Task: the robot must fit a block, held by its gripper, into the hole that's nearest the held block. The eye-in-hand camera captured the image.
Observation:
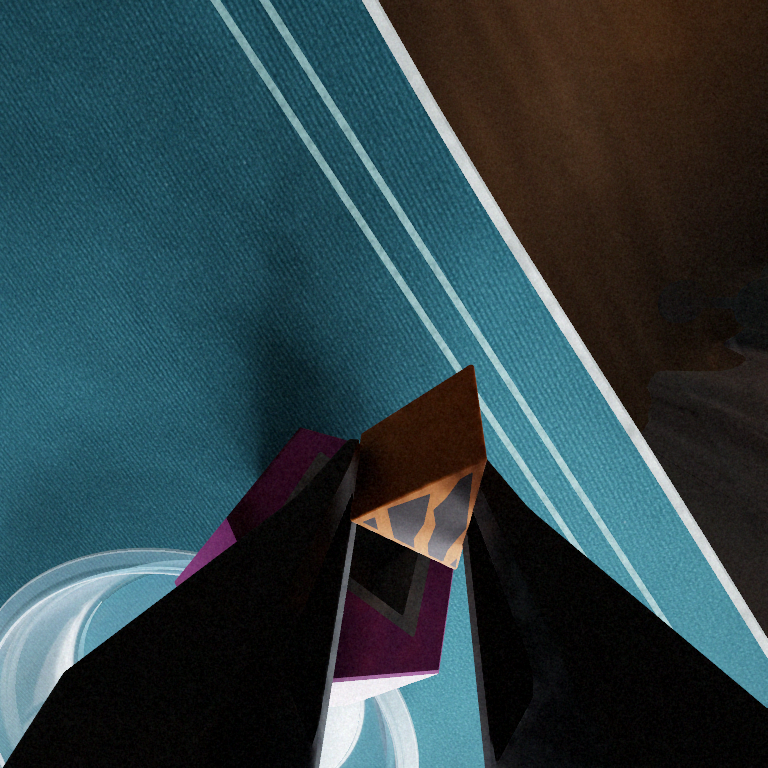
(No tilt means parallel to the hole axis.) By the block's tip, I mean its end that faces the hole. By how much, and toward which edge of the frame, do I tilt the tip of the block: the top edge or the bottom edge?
10.5° toward the bottom edge

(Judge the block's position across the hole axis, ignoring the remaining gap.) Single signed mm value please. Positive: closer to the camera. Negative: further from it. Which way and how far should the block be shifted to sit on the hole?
4.1

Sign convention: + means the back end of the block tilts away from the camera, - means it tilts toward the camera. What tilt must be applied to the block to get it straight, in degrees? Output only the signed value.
-1.6

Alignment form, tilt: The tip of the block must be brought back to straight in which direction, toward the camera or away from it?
The tip must be brought back 1.6° away from the camera.

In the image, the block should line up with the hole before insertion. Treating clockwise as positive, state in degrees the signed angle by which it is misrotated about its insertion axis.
-19.7°

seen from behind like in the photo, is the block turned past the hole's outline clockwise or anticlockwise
anticlockwise
